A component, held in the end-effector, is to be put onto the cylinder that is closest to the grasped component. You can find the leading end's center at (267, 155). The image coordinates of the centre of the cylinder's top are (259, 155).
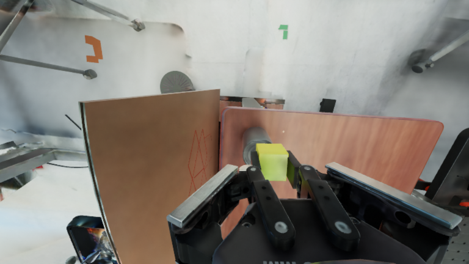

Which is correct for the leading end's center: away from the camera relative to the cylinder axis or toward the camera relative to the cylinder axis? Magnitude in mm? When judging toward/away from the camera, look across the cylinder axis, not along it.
Toward, 3.9 mm
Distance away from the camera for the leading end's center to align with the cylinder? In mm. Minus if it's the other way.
3.9
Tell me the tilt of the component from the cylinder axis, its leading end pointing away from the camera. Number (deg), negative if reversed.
2
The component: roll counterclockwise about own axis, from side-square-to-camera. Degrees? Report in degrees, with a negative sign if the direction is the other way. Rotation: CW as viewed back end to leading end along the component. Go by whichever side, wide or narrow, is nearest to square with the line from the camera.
-23
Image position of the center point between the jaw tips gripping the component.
(269, 158)
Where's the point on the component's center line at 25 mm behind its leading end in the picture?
(272, 165)
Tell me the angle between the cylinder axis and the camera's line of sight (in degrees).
27°
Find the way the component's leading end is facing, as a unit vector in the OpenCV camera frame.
[0.04, -0.27, 0.96]
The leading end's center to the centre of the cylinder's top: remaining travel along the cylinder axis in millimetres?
Can't tell exactly from this far: roughly 8 to 28 mm. A closer look would help.
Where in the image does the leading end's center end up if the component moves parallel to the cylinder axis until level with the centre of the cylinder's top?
(266, 150)
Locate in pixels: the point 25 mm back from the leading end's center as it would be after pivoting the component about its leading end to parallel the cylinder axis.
(271, 166)
